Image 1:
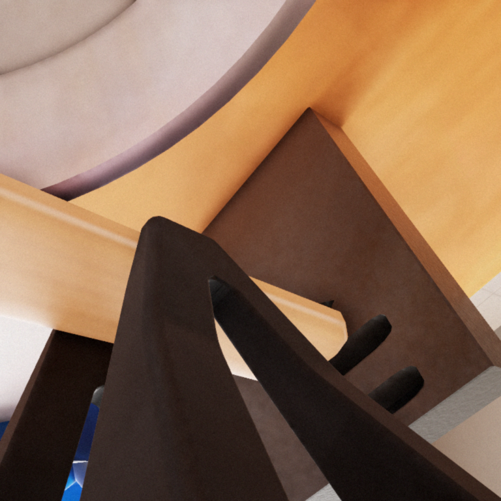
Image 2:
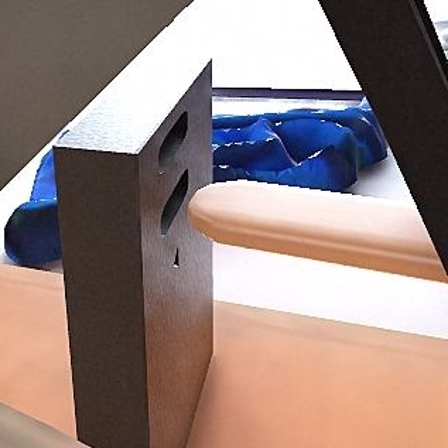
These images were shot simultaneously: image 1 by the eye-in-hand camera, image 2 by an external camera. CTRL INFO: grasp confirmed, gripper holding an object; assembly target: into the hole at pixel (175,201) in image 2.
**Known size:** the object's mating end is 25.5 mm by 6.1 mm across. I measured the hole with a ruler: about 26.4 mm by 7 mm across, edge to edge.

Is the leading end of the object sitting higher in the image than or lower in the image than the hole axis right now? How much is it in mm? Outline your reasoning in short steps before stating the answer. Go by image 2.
Leading end at (193, 204), hole at (175, 201)
Gap along the axis ≈ 2.8 mm
Pushed straight in, it lands at (180, 202)
Its miss has a component of 0.7 px toward the bottom of the picture
Scale that way ≈ 4.47 px/mm
Offset = 0.7 / 4.47 = 0.2 mm
=> Lower, 0.2 mm

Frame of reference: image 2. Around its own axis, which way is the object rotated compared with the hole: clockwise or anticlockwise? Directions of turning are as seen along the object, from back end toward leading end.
Clockwise

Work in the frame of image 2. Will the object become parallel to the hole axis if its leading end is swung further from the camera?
No

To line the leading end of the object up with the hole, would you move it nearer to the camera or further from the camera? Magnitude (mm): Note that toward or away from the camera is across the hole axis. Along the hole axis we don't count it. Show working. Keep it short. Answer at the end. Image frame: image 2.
Image 2: leading end at (193, 204), hole at (175, 201)
Image 1: leading end at (323, 355), hole at (348, 354)
Let g be the gap along the axis, d the offset away from image 2's camera, and s the offset downward in image 2
s ≈ 0.1 mm
In image 2 it looks 3.9 mm out along the axis: 0.98 g + 0.21 d = 3.9
In image 1 it looks 5.8 mm out along the axis: 0.63 g + 0.73 d + 0.27 s = 5.8
Solving: g = 2.8 mm, d = 5.5 mm
=> Nearer, 5.5 mm
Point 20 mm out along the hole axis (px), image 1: (291, 339)
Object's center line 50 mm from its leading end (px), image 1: (159, 308)
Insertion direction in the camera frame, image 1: [0.73, 0.28, 0.62]
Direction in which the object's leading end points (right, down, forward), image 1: [0.68, 0.30, 0.67]
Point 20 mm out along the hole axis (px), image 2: (274, 213)
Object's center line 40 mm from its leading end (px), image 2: (406, 230)
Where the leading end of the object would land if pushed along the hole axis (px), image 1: (330, 357)

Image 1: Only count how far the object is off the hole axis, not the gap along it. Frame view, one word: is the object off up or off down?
down

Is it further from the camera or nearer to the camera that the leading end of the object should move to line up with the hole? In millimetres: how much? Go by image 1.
Nearer, 5.2 mm
